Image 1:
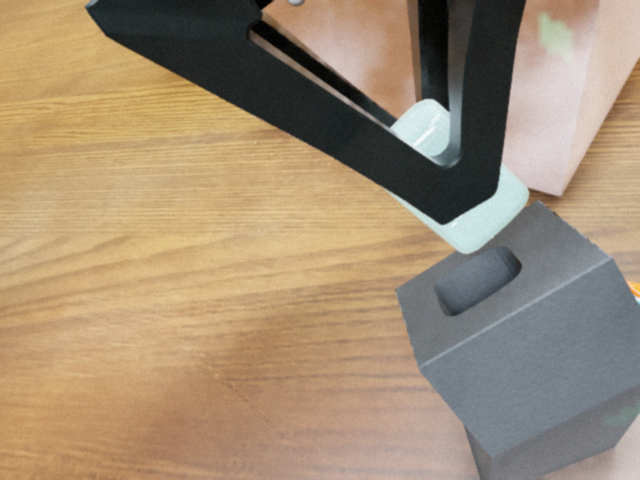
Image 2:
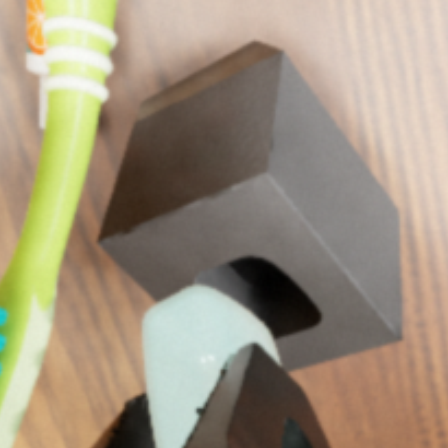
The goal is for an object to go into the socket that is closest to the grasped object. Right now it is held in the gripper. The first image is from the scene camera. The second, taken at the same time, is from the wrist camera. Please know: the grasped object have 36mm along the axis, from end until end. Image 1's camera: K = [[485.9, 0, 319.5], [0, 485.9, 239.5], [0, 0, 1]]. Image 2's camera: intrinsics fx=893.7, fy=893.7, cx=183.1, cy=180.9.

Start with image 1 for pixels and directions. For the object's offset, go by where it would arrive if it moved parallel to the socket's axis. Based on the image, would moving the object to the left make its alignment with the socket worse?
No

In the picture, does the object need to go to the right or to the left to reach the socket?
It needs to go to the left.

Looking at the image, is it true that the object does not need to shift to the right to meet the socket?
Yes

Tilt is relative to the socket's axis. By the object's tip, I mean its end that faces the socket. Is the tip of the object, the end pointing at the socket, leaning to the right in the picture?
Yes

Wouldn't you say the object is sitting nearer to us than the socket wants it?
No

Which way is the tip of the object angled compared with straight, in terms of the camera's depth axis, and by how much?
Away from the camera, 12°

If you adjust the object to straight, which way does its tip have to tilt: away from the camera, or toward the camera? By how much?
Toward the camera, 12 degrees
